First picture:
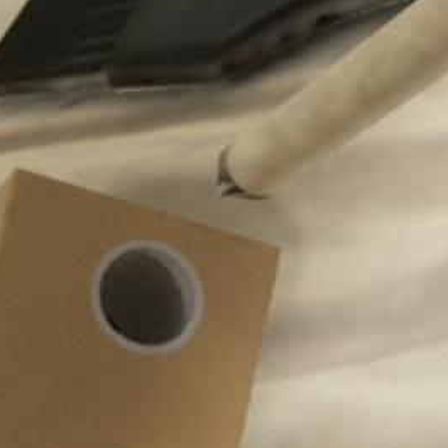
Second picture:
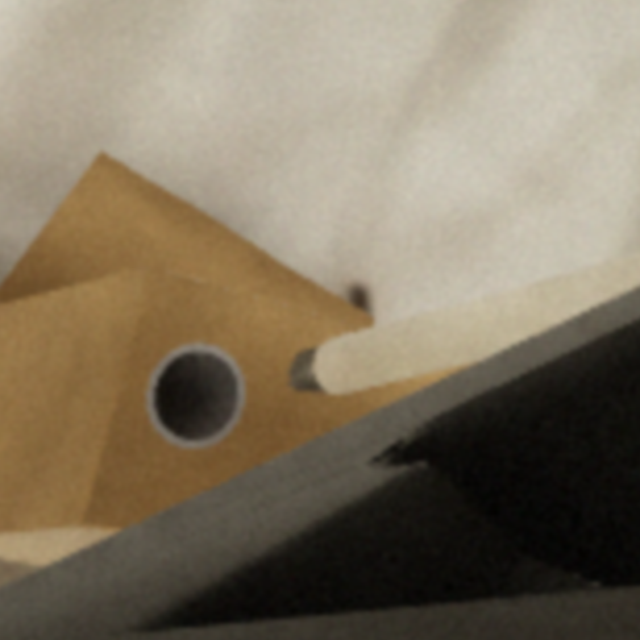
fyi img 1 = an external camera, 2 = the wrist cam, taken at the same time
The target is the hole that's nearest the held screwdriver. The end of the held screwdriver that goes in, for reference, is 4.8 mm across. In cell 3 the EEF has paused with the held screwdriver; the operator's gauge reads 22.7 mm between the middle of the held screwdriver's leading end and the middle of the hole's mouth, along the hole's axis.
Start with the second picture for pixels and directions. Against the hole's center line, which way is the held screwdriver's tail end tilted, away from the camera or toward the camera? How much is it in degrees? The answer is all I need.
0°

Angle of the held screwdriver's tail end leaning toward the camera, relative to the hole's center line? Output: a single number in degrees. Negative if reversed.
0

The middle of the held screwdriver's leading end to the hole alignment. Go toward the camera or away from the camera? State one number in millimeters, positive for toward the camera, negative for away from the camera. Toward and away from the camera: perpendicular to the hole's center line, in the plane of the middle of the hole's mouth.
-3

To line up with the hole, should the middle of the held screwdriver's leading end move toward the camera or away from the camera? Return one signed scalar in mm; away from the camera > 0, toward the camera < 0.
+3

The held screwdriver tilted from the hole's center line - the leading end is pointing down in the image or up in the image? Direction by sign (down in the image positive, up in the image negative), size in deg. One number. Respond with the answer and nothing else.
+3

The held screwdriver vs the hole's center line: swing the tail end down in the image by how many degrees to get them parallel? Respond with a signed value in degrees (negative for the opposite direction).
+3
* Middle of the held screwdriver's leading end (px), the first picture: (224, 188)
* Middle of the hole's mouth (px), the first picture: (147, 296)
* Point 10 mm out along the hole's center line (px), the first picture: (181, 269)
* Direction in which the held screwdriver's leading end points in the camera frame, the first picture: [-0.21, 0.28, 0.94]
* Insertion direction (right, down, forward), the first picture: [-0.17, 0.28, 0.94]
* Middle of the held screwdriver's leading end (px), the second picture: (294, 377)
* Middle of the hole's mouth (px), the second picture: (197, 395)
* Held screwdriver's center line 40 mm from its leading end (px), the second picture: (583, 301)
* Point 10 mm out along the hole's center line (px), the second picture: (252, 385)
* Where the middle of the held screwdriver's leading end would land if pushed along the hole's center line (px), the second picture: (163, 400)
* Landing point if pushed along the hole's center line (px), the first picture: (142, 257)

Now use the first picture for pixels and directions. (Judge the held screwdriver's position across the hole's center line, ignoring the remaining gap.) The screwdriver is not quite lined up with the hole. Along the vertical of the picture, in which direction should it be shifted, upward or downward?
Downward
